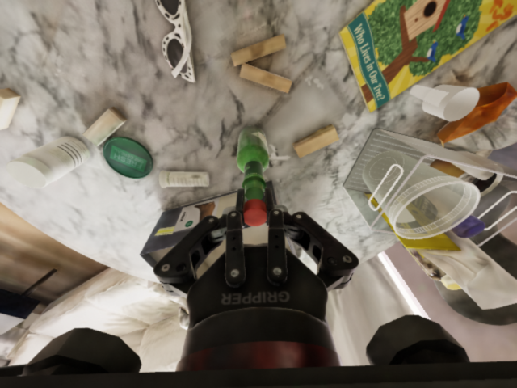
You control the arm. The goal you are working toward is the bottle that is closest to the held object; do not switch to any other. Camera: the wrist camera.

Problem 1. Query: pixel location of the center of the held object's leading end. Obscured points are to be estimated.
[255, 208]
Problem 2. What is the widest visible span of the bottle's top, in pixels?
19
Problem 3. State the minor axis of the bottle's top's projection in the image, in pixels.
15
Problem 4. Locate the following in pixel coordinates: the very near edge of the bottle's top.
[254, 186]
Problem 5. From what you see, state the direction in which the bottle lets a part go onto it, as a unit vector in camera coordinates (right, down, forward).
[-0.03, -0.60, 0.80]
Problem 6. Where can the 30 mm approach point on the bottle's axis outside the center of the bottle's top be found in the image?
[254, 213]
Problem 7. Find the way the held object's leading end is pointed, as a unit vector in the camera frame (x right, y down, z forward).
[-0.03, -0.55, 0.83]
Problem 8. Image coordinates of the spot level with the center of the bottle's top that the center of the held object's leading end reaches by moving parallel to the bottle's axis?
[254, 195]
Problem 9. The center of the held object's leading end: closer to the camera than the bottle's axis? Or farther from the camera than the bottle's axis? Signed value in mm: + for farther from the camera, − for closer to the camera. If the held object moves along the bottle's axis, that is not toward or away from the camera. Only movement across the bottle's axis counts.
0.6
